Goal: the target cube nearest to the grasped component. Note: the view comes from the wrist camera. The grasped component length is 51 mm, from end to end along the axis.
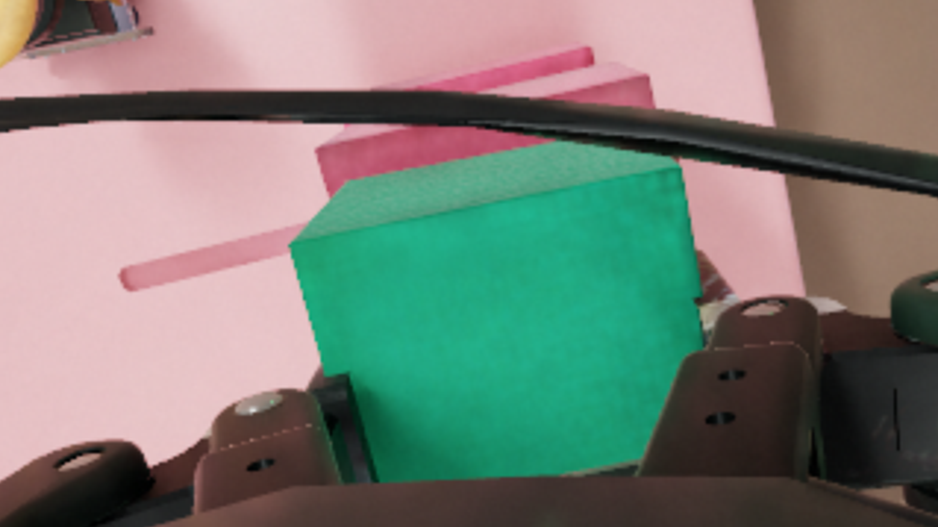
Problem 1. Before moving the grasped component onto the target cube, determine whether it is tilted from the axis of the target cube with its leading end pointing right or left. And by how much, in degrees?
1° left

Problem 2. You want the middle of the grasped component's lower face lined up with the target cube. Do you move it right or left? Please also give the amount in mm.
0 mm

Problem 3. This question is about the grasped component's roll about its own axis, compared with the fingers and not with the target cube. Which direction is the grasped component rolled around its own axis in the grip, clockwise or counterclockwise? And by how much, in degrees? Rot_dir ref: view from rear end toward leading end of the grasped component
1° clockwise

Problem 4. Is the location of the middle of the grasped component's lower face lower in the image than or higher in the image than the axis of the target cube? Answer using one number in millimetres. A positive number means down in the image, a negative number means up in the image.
0

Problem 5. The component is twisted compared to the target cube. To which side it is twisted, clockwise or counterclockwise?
Clockwise

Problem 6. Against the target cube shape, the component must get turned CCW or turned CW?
CCW

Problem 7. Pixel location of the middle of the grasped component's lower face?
[521, 291]

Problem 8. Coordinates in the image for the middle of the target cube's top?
[521, 276]

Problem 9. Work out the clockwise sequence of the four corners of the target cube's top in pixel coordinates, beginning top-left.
[311, 147], [651, 72], [712, 392], [404, 462]

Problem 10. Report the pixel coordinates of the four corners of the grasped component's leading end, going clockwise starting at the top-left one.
[345, 180], [638, 124], [682, 392], [413, 446]

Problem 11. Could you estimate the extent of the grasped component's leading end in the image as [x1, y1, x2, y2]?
[345, 124, 682, 446]

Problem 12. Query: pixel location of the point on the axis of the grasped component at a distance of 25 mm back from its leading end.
[524, 332]

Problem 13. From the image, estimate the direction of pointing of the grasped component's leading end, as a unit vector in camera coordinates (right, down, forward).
[-0.09, -0.29, 0.95]

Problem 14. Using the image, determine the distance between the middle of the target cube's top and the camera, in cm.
19.3 cm

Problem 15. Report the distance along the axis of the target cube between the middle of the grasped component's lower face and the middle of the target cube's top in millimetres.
Can't tell exactly from nearly end-on: about 7 to 27 mm. A look from the side would help.

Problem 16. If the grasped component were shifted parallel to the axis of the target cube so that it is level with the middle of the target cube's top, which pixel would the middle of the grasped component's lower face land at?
[521, 276]

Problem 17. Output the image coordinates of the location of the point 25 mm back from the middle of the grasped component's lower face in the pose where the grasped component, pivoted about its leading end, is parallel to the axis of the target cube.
[522, 332]
